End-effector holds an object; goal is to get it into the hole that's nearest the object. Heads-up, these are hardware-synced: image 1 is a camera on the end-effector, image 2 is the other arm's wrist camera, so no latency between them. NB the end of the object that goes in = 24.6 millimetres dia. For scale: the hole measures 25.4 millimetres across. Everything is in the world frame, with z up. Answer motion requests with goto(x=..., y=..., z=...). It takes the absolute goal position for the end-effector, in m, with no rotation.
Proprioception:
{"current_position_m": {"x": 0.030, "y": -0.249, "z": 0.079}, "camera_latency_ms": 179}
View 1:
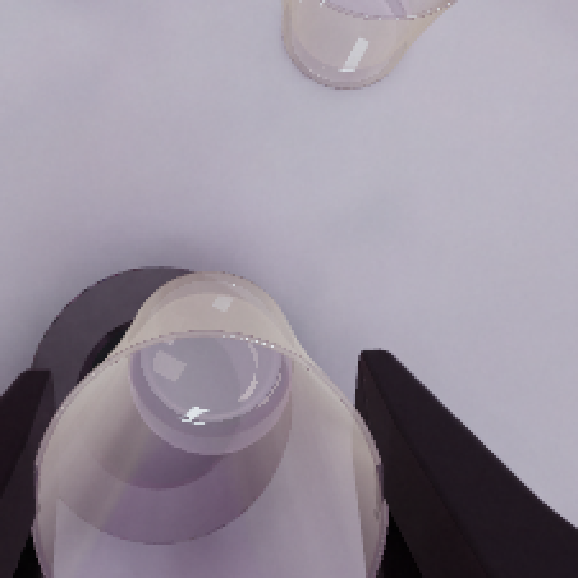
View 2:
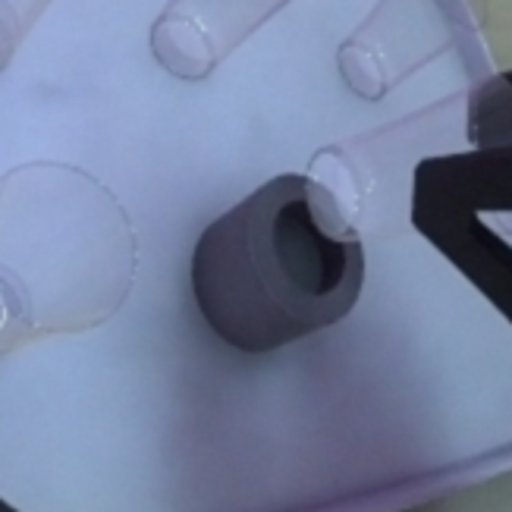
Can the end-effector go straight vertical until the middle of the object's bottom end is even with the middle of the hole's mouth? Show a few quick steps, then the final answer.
Now at {"x": 0.030, "y": -0.249, "z": 0.079}
Move by {"x": 0.000, "y": 0.000, "z": -0.009}
x: 0.030 + 0.000 = 0.030
y: -0.249 + 0.000 = -0.249
z: 0.079 - 0.009 = 0.070
Answer: goto(x=0.030, y=-0.249, z=0.070)
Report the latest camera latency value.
179 ms
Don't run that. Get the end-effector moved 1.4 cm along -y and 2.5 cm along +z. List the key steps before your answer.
Now at {"x": 0.030, "y": -0.249, "z": 0.079}
Move by {"x": 0.000, "y": -0.014, "z": 0.025}
x: 0.030 + 0.000 = 0.030
y: -0.249 - 0.014 = -0.263
z: 0.079 + 0.025 = 0.104
Answer: goto(x=0.030, y=-0.263, z=0.104)
